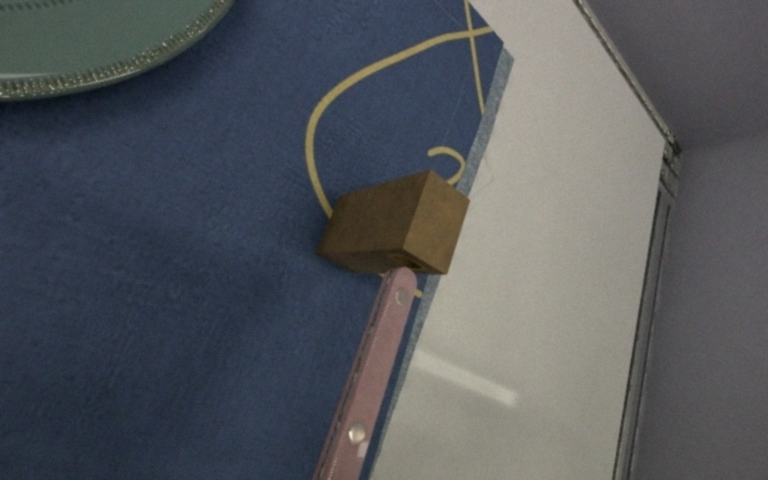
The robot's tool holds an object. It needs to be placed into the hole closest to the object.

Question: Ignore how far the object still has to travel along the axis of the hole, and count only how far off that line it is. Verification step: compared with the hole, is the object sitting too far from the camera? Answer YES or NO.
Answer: NO
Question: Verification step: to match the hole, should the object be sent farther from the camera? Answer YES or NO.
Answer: YES
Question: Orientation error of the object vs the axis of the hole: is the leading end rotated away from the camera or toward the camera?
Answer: Away
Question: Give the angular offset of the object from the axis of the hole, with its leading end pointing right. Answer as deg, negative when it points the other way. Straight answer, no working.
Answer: -1
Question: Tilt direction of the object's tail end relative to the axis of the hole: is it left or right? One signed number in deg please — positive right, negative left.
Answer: 1
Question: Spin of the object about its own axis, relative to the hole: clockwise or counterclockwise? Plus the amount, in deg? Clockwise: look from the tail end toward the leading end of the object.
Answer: Clockwise, 2°
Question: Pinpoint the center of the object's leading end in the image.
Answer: (404, 270)
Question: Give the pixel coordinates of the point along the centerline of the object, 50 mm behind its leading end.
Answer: (360, 404)
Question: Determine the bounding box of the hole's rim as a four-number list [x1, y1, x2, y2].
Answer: [388, 255, 424, 268]
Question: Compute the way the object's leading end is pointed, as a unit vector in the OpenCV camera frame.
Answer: [0.31, -0.82, 0.48]
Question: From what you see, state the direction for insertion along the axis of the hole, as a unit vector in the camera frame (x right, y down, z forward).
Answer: [0.33, -0.89, 0.30]
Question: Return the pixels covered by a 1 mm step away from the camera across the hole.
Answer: 0.7
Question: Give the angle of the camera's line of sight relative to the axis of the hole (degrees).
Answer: 74°
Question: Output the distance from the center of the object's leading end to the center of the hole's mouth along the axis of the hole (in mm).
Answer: 4.6 mm
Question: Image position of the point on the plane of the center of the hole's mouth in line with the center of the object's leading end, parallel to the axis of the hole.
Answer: (407, 259)
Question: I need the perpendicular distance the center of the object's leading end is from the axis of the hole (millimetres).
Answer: 4.8 mm
